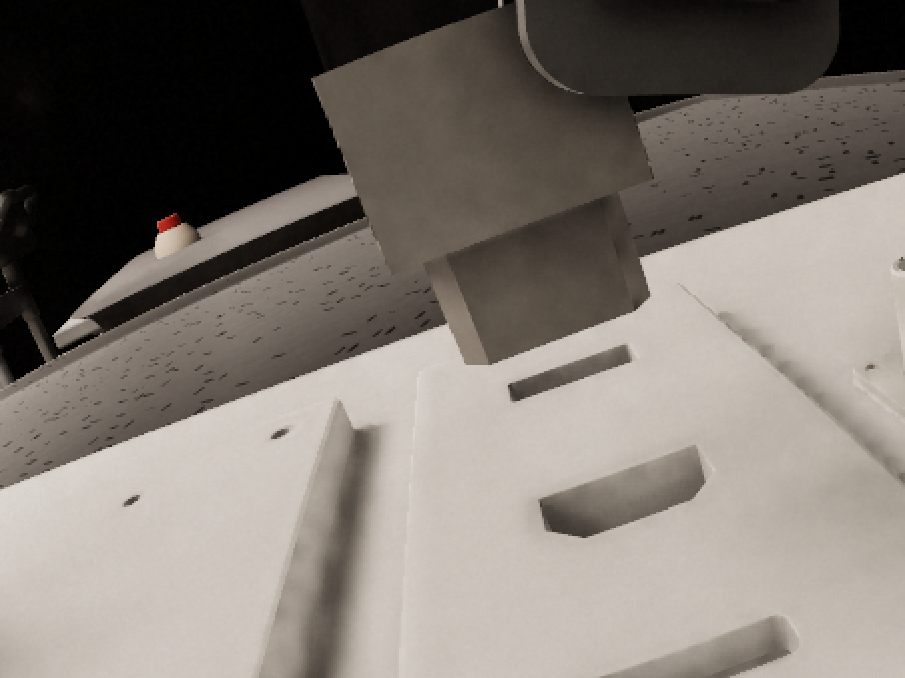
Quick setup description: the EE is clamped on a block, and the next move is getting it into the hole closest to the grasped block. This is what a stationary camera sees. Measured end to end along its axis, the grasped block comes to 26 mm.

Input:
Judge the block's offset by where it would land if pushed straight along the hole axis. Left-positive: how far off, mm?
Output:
2 mm

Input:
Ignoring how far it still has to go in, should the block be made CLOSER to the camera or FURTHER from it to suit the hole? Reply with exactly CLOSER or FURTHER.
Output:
FURTHER

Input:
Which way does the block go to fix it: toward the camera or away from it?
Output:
Away from the camera, 7 mm.
